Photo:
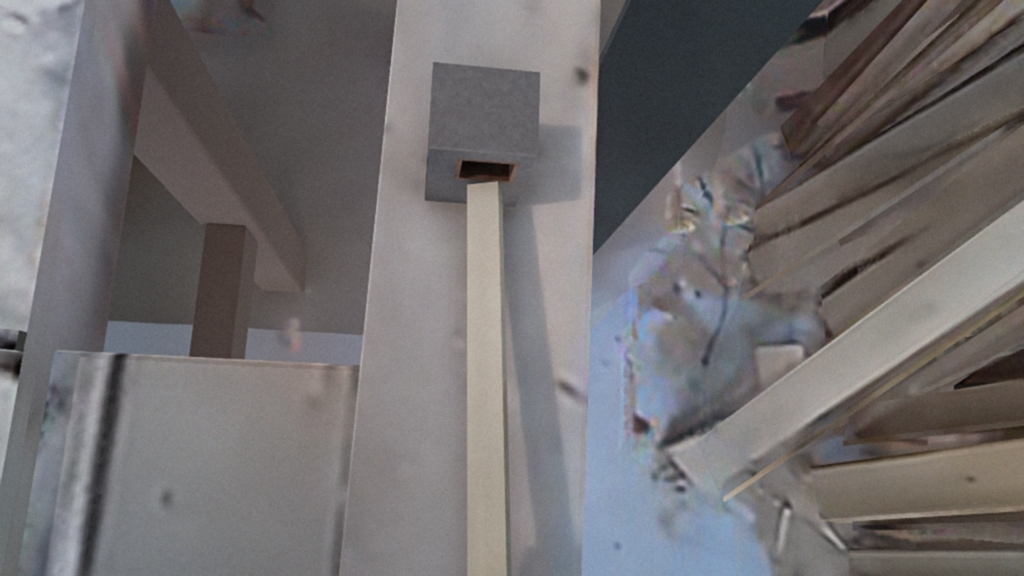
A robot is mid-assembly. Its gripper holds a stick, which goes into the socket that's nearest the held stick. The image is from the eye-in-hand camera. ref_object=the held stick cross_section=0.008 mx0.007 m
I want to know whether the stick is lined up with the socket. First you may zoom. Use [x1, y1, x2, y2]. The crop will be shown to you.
[410, 150, 580, 320]
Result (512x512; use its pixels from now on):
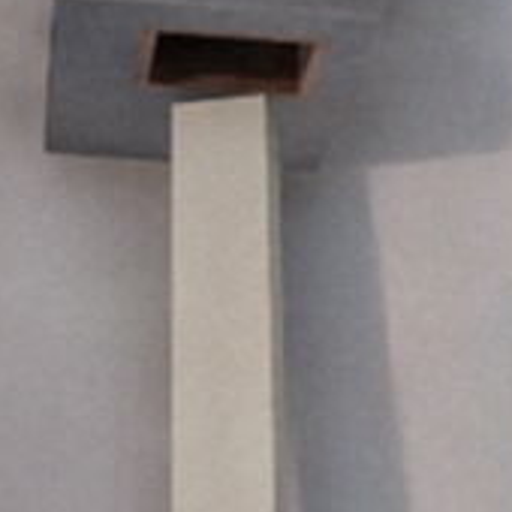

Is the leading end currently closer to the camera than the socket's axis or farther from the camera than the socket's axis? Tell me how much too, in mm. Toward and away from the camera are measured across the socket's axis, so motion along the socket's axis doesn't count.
5 mm farther

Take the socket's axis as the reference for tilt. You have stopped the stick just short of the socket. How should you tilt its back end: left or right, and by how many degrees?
Left, 3°

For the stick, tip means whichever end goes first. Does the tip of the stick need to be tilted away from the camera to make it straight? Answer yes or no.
no

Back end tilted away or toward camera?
toward

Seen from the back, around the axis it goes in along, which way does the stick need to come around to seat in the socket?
Clockwise

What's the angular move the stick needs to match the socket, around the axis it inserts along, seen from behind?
16 degrees clockwise

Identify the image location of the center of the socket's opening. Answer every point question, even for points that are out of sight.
(229, 64)

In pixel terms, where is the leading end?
(225, 122)

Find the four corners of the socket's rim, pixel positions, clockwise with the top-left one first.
(157, 31), (316, 44), (297, 94), (147, 82)

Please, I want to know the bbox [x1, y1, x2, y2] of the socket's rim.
[147, 31, 316, 94]

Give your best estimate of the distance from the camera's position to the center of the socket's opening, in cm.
19.6 cm

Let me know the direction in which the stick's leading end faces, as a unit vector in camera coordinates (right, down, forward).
[-0.03, -0.90, 0.44]

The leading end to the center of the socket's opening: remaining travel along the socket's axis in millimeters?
3 mm

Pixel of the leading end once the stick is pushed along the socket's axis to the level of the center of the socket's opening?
(227, 85)

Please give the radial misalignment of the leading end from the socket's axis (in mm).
5
